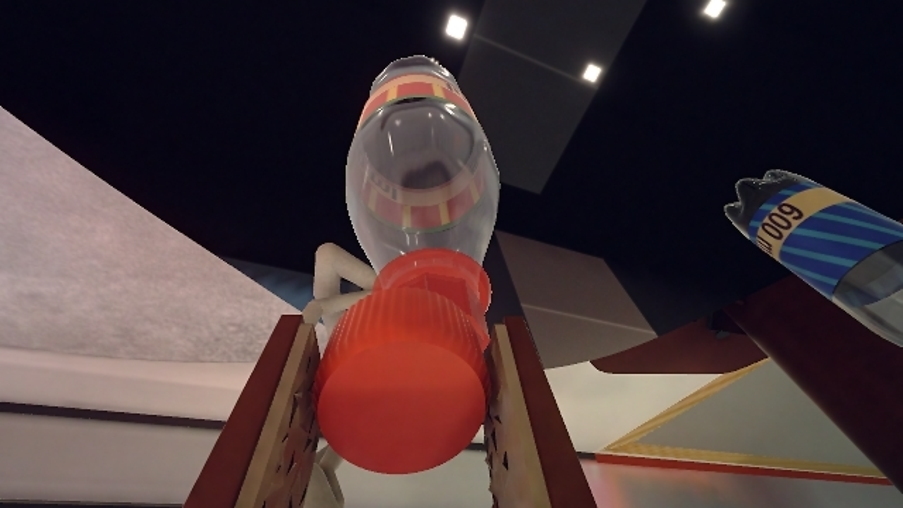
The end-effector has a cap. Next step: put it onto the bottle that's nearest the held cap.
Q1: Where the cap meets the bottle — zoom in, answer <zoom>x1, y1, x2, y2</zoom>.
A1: <zoom>260, 180, 540, 460</zoom>
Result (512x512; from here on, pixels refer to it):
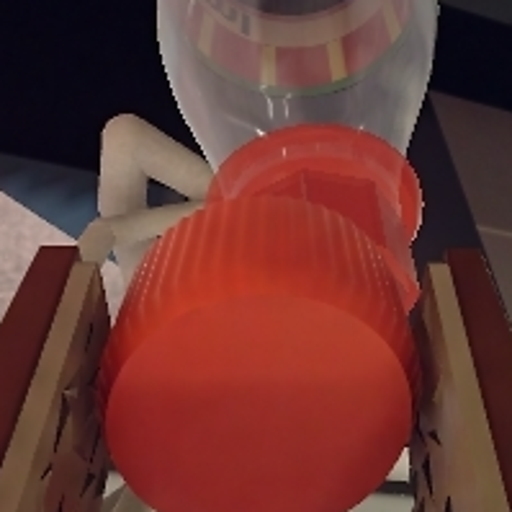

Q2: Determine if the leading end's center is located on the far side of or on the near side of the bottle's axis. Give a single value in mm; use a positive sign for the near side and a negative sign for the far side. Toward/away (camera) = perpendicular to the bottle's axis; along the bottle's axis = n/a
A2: 6.7

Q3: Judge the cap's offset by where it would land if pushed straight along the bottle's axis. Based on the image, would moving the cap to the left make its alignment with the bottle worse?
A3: Yes

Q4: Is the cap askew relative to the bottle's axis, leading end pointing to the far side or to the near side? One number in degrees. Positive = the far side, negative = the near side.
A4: 17

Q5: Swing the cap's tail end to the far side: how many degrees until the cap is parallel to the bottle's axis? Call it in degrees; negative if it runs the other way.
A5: 17

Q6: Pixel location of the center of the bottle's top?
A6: (322, 306)

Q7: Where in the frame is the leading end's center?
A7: (264, 318)

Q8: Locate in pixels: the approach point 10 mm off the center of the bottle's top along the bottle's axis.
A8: (327, 376)

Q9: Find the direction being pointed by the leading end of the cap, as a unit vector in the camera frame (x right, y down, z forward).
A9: [-0.11, -0.33, 0.94]

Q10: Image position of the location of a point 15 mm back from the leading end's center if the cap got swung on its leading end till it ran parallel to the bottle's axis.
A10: (264, 449)

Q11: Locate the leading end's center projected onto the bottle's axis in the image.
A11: (325, 351)

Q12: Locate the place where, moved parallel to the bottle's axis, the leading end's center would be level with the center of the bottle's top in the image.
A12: (264, 273)

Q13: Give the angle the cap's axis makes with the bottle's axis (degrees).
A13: 17°

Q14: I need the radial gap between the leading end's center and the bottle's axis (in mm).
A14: 9.6 mm
